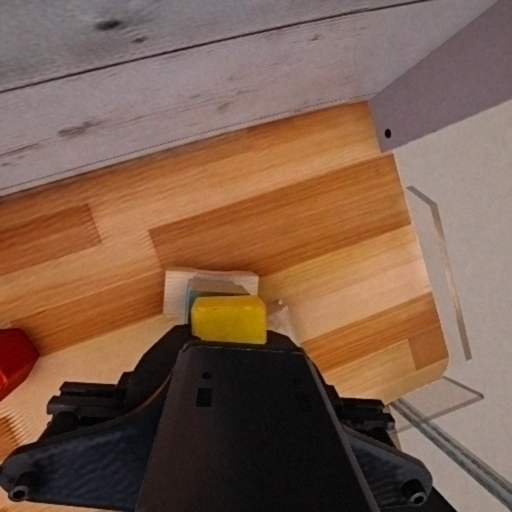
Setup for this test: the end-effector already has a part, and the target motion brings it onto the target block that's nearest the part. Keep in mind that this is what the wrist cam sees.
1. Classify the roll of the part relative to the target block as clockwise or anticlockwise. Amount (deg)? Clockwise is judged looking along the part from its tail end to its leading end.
6 degrees anticlockwise
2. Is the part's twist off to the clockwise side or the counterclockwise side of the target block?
counterclockwise
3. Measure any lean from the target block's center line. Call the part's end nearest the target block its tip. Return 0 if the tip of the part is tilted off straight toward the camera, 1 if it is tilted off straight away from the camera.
1
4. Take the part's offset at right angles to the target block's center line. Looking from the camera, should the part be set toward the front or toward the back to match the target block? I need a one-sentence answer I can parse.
It should be set toward the front.
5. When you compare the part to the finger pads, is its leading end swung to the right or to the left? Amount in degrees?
0 degrees
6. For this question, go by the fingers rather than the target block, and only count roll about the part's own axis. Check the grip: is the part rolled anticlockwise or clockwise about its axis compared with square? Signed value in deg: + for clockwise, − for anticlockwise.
-7
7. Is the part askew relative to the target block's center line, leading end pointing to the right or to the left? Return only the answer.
right
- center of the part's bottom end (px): (227, 326)
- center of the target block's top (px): (219, 322)
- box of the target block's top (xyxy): [184, 290, 252, 353]
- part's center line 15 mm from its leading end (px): (228, 335)
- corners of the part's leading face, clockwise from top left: (196, 296), (257, 294), (258, 356), (197, 359)
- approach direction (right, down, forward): [-0.18, -0.07, 0.98]
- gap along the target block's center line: 4.5 mm
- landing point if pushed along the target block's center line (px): (226, 324)
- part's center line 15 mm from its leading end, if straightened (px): (231, 336)
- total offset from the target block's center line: 3.8 mm
